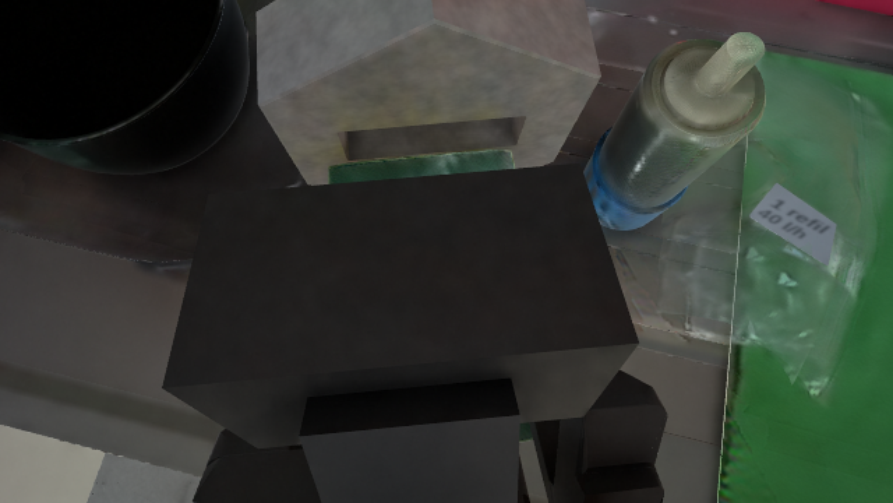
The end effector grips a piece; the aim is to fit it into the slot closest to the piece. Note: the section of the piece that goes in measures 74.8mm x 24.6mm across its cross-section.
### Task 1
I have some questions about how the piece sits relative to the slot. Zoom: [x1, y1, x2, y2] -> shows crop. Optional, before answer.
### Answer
[230, 0, 680, 450]
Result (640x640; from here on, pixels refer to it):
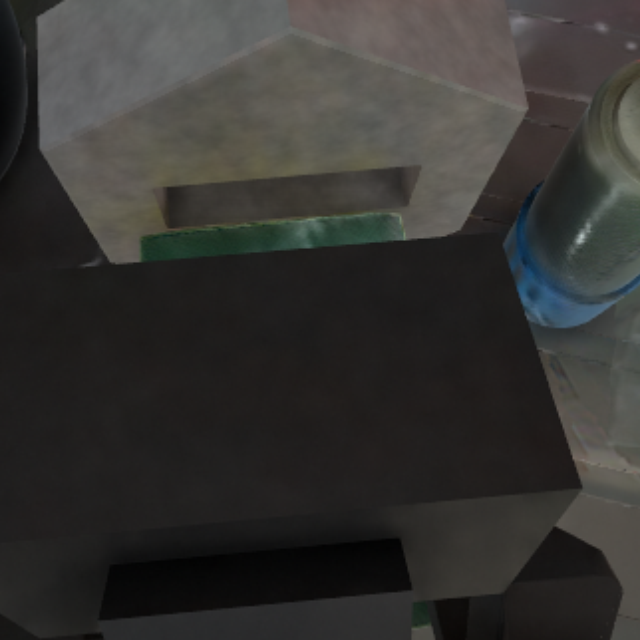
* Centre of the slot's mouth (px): (288, 198)
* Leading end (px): (271, 233)
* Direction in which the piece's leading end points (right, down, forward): [-0.11, -0.99, 0.13]
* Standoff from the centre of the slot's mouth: 9.8 mm
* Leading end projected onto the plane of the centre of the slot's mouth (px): (267, 203)
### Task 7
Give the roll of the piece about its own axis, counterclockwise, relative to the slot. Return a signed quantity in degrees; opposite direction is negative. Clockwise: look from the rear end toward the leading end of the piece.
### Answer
-1
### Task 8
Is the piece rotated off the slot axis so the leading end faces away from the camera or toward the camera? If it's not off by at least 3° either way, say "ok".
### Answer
Toward
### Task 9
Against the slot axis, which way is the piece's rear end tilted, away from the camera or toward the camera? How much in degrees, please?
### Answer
Away, 7°
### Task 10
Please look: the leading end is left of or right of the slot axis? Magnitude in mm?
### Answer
Left, 6.4 mm
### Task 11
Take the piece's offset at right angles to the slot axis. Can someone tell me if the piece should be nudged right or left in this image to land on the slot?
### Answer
It should be nudged right.
